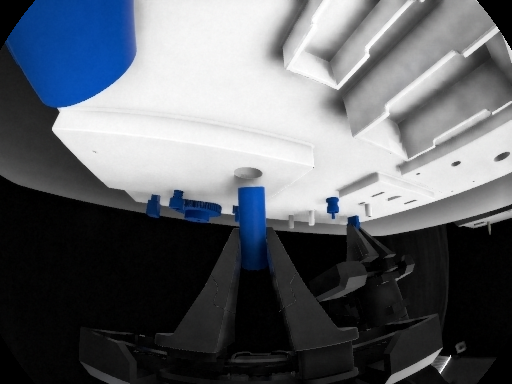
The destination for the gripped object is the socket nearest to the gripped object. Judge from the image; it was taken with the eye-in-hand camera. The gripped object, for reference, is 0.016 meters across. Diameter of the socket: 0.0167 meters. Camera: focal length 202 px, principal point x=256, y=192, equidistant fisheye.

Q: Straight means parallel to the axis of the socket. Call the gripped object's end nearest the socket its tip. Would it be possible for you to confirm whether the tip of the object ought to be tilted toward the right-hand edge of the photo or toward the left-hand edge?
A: It ought to be tilted toward the right-hand edge.
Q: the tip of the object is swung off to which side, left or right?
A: left
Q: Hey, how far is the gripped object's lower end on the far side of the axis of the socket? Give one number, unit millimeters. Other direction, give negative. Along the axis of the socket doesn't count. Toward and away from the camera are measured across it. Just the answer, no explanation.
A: 4
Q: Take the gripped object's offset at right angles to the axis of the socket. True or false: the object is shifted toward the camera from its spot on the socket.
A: False
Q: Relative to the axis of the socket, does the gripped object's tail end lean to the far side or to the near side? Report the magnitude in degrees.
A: Far side, 18 degrees
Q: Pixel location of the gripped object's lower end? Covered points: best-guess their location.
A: x=251, y=187
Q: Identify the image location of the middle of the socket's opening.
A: x=248, y=173
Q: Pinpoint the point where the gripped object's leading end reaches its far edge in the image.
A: x=250, y=187
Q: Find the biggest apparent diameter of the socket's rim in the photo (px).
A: 29 px
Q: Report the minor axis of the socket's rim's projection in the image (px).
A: 11 px
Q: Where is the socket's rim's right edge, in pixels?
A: x=262, y=174
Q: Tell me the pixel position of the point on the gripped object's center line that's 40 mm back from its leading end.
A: x=254, y=252
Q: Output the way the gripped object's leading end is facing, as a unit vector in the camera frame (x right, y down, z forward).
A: [-0.04, -1.00, 0.00]
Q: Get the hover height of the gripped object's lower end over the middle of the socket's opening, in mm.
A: 7 mm
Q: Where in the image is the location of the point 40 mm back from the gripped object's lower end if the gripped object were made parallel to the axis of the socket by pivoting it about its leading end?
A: x=247, y=255
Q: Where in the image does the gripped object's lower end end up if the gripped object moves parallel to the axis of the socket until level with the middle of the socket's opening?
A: x=251, y=176
